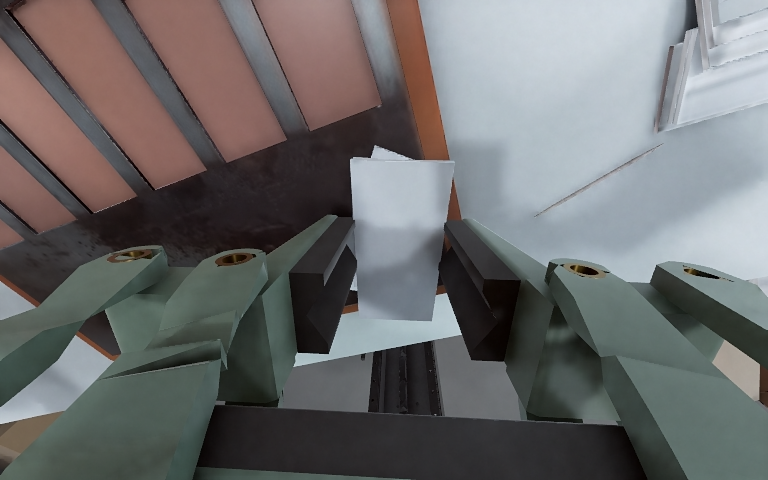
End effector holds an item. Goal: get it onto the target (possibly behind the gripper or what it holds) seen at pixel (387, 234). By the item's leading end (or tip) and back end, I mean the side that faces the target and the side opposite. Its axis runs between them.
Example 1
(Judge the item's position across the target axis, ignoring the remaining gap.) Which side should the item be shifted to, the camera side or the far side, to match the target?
The far side, 6.9 mm.

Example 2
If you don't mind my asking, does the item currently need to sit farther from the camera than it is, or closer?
farther

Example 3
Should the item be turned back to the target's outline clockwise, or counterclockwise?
clockwise

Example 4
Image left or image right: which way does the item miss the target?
Image right
